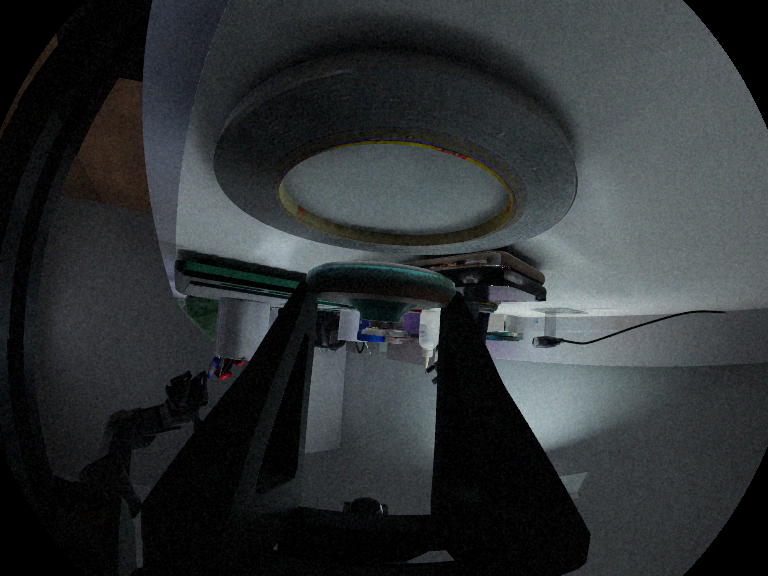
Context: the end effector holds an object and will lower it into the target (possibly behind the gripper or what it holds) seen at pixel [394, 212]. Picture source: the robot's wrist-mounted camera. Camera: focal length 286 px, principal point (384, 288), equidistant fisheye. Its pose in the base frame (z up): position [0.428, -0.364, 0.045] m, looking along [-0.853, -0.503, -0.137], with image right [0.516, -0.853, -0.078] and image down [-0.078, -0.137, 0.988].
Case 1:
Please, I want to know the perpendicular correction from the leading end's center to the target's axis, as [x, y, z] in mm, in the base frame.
[-6.1, -6.5, 0.0]
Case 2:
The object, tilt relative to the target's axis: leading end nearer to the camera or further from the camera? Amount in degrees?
0°
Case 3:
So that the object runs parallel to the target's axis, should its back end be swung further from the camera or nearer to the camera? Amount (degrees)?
0°
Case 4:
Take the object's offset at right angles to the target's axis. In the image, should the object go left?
No
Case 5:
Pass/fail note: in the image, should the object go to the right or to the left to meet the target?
To the right
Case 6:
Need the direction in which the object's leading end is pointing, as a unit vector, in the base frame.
[0.01, 0.00, -1.00]
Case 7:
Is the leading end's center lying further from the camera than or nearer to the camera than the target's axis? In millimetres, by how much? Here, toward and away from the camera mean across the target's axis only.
8.6 mm nearer
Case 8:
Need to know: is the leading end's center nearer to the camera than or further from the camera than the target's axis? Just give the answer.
nearer
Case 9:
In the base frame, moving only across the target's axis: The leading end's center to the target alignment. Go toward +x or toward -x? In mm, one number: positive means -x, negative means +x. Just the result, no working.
6.1
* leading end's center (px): (381, 274)
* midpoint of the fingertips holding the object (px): (380, 294)
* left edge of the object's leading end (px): (313, 268)
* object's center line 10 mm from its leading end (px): (378, 308)
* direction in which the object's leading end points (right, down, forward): [0.08, -0.99, 0.13]
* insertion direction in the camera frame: [0.08, -0.99, 0.14]
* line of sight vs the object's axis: 80°
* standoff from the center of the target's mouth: 23.6 mm
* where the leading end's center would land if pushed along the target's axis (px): (387, 201)
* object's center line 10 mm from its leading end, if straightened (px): (379, 308)
